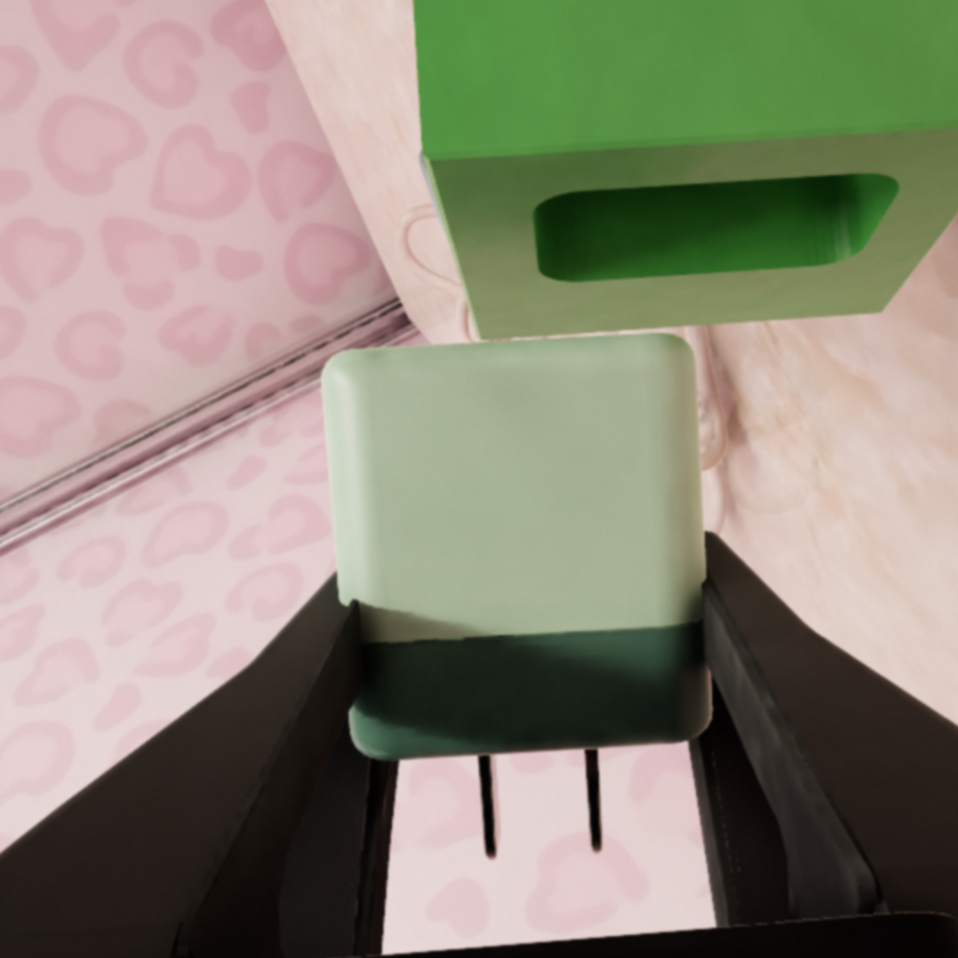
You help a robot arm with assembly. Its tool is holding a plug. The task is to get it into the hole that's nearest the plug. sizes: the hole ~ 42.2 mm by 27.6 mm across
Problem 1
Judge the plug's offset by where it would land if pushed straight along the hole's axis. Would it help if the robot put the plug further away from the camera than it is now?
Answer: Yes
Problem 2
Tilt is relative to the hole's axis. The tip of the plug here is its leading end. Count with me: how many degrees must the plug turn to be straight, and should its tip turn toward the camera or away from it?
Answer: 15 degrees, away from the camera.
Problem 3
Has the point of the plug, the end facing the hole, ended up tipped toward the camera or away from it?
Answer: Toward the camera
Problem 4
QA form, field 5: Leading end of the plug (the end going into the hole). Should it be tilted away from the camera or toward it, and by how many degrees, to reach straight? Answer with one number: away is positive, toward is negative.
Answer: 15°
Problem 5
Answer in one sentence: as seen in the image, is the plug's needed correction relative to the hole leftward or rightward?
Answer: Its needed correction is rightward.
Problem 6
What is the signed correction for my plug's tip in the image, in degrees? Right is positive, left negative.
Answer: -2°
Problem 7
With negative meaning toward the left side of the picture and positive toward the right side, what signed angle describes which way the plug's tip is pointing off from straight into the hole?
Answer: +2°
